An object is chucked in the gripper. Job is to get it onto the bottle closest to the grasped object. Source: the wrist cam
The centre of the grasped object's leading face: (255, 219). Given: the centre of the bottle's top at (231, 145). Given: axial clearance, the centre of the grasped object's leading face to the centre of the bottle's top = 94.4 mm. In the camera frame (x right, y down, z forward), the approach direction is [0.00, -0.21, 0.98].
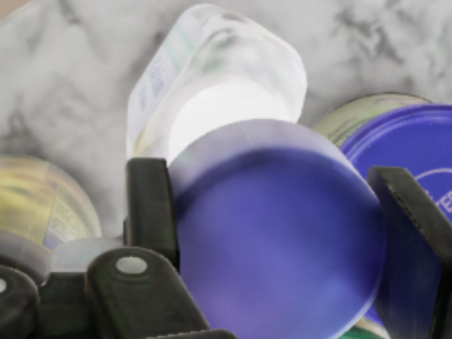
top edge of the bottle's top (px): (233, 82)
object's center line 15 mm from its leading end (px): (272, 254)
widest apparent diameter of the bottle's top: 126 px
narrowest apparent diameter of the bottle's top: 121 px
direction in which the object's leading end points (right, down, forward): [-0.05, -0.31, 0.95]
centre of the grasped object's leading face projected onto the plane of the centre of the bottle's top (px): (208, 121)
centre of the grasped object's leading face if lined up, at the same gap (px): (291, 255)
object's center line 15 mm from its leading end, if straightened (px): (268, 245)
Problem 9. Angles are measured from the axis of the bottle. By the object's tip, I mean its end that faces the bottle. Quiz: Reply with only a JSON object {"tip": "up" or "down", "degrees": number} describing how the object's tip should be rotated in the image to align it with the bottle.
{"tip": "down", "degrees": 6}
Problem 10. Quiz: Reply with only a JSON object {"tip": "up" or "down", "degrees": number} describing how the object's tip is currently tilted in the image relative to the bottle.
{"tip": "up", "degrees": 6}
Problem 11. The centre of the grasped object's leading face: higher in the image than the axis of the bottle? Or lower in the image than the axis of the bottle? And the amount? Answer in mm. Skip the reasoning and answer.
higher, 7.1 mm
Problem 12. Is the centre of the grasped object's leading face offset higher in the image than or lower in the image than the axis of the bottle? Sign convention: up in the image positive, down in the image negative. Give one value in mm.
7.1
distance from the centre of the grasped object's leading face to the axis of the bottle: 9.9 mm
